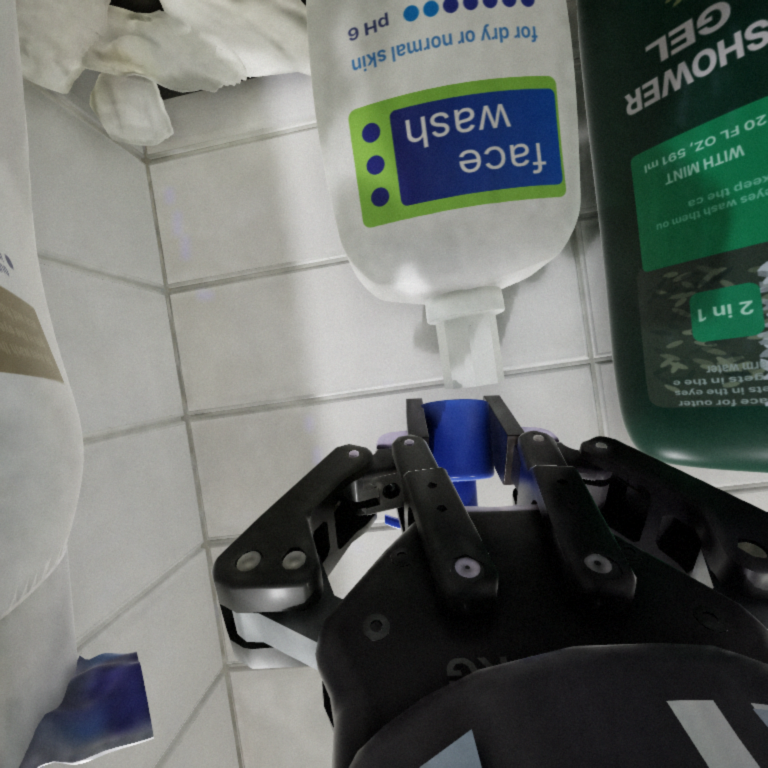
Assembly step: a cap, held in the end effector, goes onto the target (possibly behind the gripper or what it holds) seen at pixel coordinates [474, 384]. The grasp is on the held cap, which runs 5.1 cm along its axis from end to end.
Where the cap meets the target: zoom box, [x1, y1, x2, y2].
[360, 360, 540, 540]
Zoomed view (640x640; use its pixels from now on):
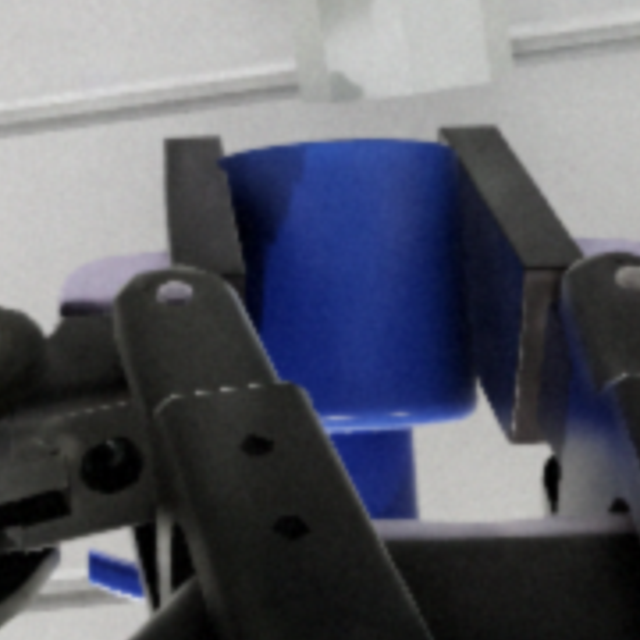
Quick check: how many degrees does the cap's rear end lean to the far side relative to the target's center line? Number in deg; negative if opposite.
-14.1
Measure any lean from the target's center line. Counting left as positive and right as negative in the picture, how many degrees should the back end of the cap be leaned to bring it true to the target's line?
-3.5°
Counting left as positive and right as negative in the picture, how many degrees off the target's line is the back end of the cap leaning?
3.5°
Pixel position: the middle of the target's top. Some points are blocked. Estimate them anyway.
(407, 88)
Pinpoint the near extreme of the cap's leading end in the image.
(327, 139)
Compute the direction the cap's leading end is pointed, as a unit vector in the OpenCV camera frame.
[-0.03, -0.98, 0.21]
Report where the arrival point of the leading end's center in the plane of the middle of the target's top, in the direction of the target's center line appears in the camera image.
(323, 99)
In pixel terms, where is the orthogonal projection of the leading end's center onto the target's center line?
(415, 148)
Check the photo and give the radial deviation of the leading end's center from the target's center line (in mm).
10 mm
